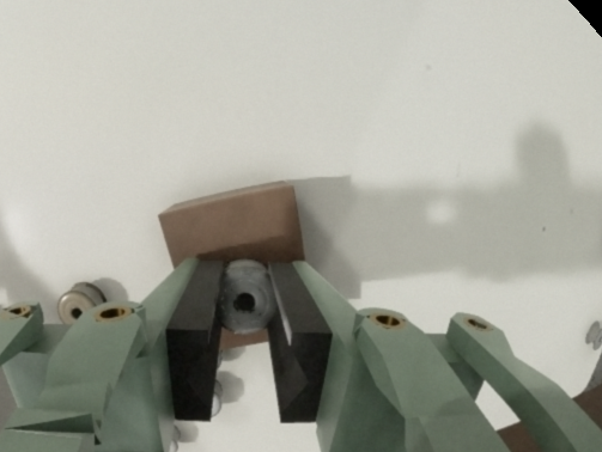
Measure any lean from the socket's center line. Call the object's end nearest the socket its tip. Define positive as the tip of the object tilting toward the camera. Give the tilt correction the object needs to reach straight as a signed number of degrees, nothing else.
5
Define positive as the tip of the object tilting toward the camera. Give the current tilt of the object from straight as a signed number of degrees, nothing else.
-5
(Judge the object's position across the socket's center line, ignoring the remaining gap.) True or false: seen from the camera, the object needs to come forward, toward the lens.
False
